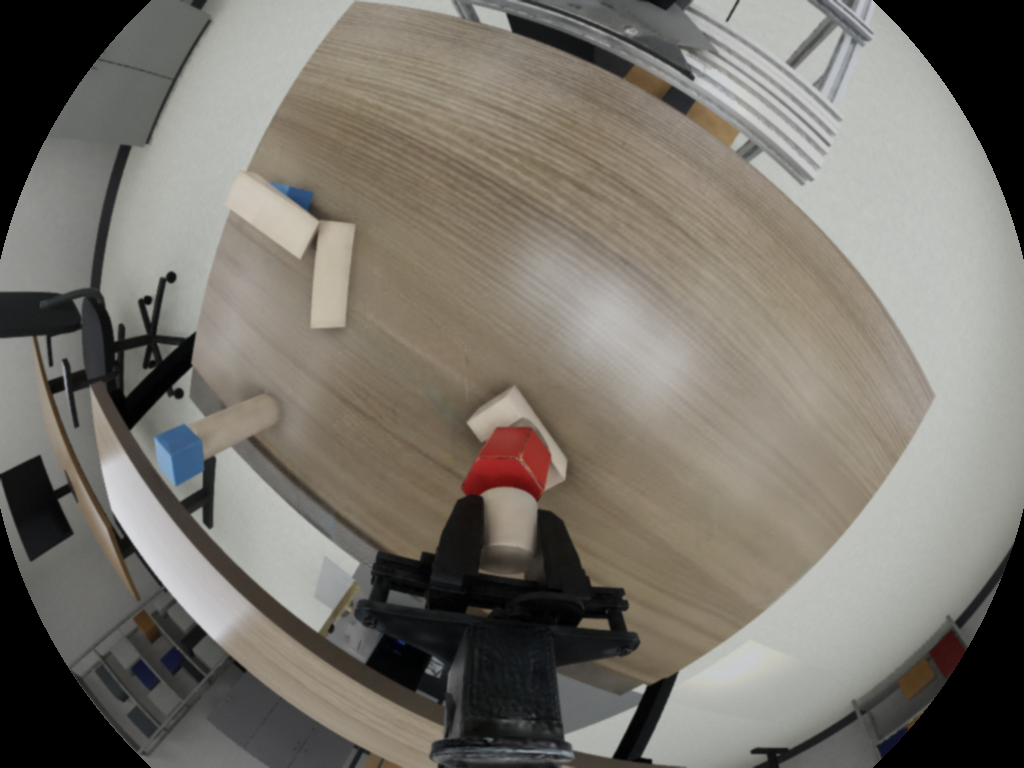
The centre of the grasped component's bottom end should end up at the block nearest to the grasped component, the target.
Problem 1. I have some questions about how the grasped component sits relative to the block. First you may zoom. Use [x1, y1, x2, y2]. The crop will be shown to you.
[420, 420, 600, 600]
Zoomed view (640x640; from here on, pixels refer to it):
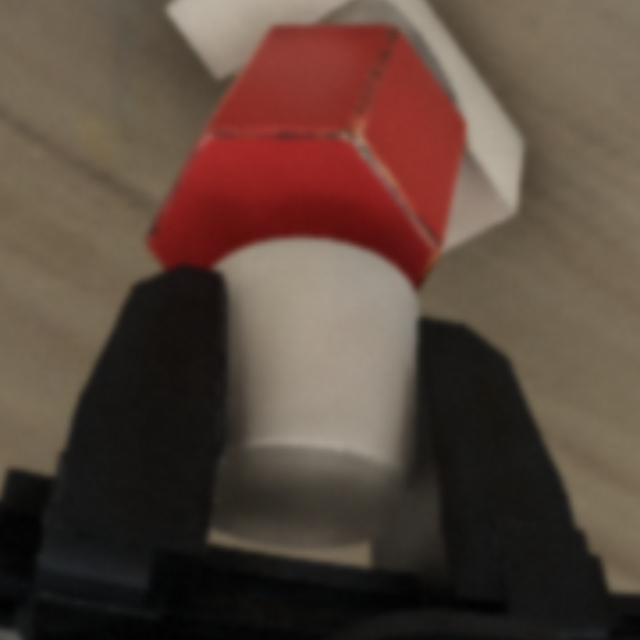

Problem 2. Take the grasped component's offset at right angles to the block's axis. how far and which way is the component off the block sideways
5.3 mm right

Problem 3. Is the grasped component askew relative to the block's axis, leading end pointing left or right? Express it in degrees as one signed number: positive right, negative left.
-14

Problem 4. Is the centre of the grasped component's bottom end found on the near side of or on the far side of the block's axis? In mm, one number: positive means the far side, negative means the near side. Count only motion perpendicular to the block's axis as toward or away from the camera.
1.9

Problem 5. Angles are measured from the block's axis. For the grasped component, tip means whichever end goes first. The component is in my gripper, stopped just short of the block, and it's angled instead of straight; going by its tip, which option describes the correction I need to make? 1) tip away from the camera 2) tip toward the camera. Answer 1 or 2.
1

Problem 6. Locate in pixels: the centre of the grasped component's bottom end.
[309, 301]

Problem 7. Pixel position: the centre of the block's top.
[287, 251]

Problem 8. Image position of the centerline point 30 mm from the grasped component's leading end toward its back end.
[296, 496]

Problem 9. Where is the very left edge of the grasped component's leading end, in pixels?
[203, 281]

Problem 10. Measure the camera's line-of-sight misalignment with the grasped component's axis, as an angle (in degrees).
54°

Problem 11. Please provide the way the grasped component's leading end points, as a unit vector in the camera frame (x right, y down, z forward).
[0.04, -0.57, 0.82]

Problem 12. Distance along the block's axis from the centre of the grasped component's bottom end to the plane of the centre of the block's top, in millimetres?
6.9 mm

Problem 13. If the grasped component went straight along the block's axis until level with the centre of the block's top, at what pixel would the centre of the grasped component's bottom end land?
[319, 275]
